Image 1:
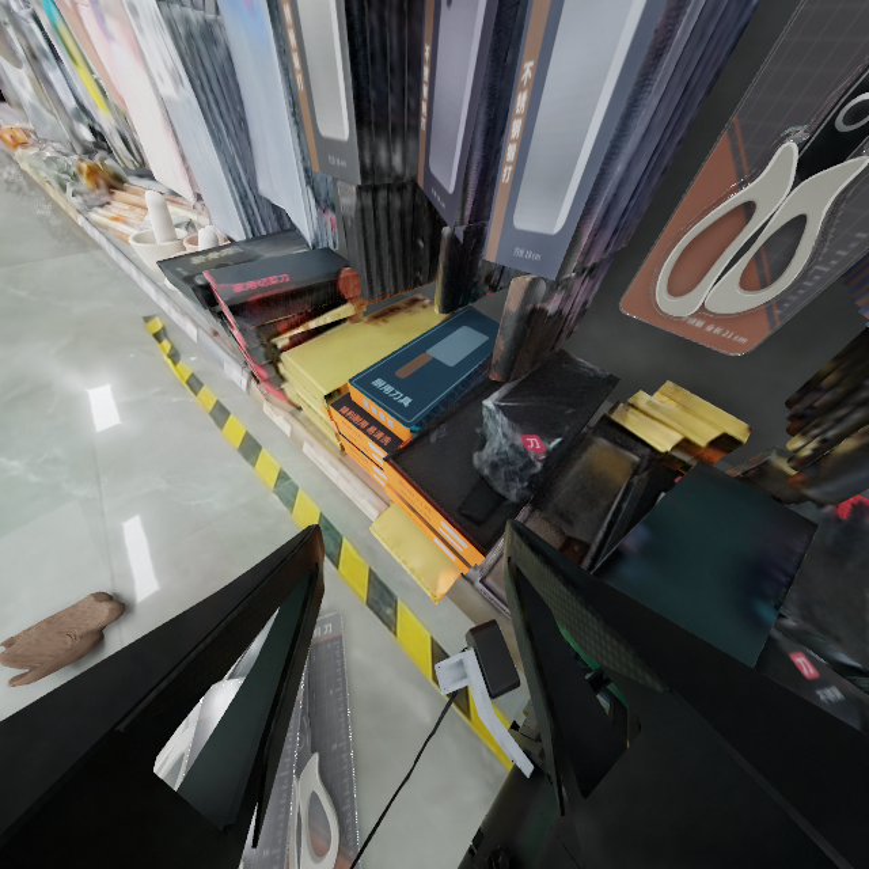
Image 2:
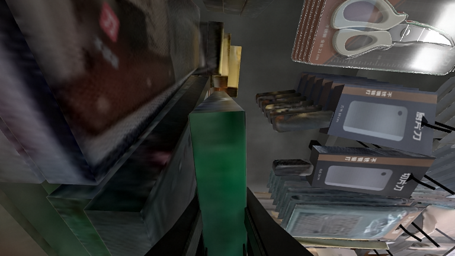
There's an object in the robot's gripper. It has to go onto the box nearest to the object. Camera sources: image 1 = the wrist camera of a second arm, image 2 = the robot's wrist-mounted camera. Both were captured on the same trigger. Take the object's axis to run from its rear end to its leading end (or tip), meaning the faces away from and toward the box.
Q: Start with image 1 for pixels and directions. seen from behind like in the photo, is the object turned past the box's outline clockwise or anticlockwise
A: clockwise
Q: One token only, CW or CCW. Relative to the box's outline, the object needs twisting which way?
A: CCW
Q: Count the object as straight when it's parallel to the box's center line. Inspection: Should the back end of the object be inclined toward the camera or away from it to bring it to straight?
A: The back end should be inclined 2° away from the camera.
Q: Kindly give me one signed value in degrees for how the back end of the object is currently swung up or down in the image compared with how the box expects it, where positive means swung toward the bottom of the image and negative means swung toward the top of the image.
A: -7°
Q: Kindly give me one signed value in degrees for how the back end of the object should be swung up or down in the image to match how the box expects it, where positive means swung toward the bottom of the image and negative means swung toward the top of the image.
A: +7°
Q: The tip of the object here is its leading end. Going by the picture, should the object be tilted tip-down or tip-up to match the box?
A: tip-up
